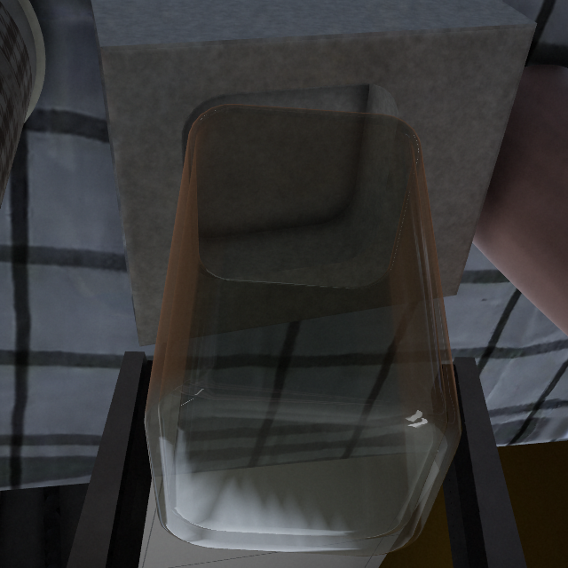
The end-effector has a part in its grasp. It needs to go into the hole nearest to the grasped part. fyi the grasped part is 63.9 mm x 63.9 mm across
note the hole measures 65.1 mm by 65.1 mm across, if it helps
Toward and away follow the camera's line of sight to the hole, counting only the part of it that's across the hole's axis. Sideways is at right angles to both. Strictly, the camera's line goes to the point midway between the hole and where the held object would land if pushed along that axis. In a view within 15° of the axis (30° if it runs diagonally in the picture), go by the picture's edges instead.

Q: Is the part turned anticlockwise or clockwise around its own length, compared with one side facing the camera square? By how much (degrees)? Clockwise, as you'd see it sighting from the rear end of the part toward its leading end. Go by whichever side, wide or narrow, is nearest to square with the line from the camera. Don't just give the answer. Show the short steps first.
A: Across its leading end, its midline runs from (190, 199) to (407, 213)
Square to the camera, that would run from (190, 206) to (408, 207)
So it's rolled about 4° clockwise
=> clockwise, 4°

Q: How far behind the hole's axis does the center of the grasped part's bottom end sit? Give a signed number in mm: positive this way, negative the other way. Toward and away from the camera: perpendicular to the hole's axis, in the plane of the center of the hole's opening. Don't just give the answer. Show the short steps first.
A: Leading end at (299, 207), hole at (290, 188)
Gap along the axis ≈ 11.6 mm
Pushed straight in, it lands at (288, 186)
Its miss has a component of 3.3 px toward the viewer
Scale that way ≈ 2.64 px/mm
Offset = 3.3 / 2.64 = 1.2 mm
=> -1.2

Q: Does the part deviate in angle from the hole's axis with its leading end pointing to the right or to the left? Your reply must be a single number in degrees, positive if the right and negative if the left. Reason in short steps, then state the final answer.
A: Leading end at (299, 207)
50 mm back along its center line: (298, 331)
If it were straight, that would be at (360, 322)
The difference has a component of 58.4 px to the left
At about 4.19 px/mm, that's 58.4 / 4.19 = 13.9 mm
Its rear end leans asin(13.9 / 50) = 16° that way, so its leading end points to the right
=> 16
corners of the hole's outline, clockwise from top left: (178, 96), (405, 80), (373, 257), (189, 284)
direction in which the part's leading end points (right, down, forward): [0.02, -0.68, 0.74]
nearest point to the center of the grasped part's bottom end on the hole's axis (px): (301, 209)
